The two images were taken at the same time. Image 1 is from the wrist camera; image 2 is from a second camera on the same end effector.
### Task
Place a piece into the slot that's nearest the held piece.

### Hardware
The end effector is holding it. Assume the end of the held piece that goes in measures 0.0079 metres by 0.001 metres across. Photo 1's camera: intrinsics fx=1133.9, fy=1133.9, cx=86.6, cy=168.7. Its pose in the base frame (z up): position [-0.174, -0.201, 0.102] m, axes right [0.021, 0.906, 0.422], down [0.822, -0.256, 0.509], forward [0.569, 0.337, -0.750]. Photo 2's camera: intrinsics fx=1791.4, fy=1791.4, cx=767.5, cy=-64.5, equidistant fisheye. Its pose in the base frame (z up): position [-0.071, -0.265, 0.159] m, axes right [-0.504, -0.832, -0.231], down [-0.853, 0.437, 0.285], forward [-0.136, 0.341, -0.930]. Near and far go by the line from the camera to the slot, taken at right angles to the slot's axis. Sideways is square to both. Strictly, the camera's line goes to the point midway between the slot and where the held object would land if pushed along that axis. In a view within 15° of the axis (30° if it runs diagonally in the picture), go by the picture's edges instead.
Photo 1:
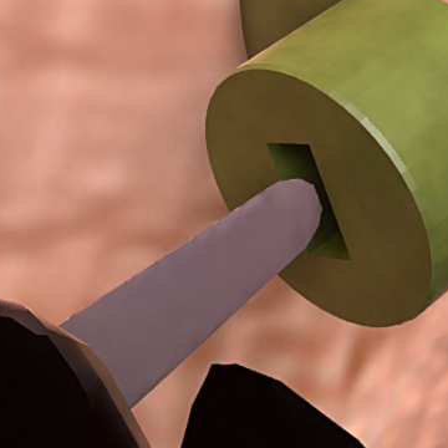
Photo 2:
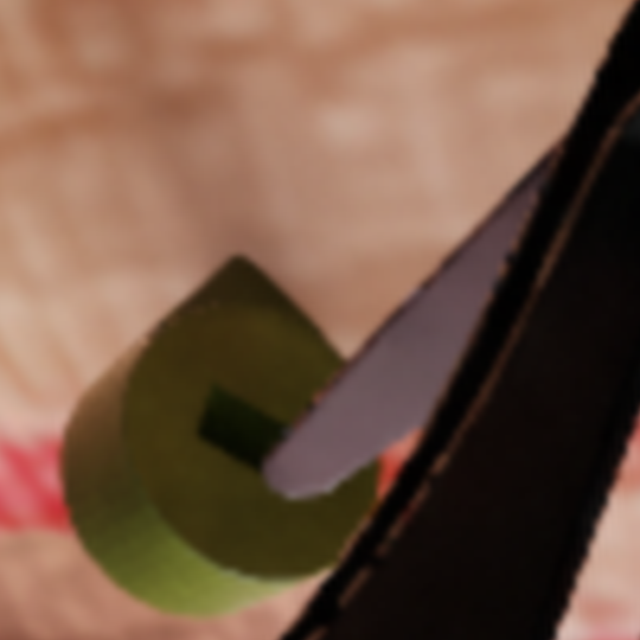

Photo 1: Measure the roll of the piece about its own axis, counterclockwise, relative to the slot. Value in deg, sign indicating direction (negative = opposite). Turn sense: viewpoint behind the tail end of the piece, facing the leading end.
5.8

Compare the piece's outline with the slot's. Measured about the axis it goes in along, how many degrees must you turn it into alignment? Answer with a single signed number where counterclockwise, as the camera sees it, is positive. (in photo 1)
-5.8 degrees

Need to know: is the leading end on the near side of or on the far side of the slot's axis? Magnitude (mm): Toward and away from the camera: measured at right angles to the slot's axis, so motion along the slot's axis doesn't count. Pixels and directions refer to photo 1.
near side, 5.3 mm

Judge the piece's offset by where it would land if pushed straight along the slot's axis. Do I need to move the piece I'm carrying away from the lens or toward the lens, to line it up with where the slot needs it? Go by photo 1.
I need to move it away from the lens.

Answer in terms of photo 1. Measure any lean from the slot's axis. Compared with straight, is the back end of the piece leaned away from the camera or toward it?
Away from the camera

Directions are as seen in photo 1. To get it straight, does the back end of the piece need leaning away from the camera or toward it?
Toward the camera
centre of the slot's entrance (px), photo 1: x=308, y=201
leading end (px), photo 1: x=318, y=194
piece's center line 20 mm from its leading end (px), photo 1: x=145, y=321
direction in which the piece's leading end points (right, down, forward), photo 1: [0.79, -0.52, 0.32]
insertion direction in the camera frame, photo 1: [0.77, -0.49, 0.41]
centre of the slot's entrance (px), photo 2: x=258, y=440
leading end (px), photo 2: x=277, y=487
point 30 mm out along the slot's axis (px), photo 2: x=421, y=341
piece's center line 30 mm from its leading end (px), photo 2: x=440, y=360
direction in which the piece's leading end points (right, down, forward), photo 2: [-0.64, 0.57, 0.52]
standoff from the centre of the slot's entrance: 2.1 mm
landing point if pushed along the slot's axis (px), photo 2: x=267, y=493
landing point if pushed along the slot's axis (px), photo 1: x=334, y=182
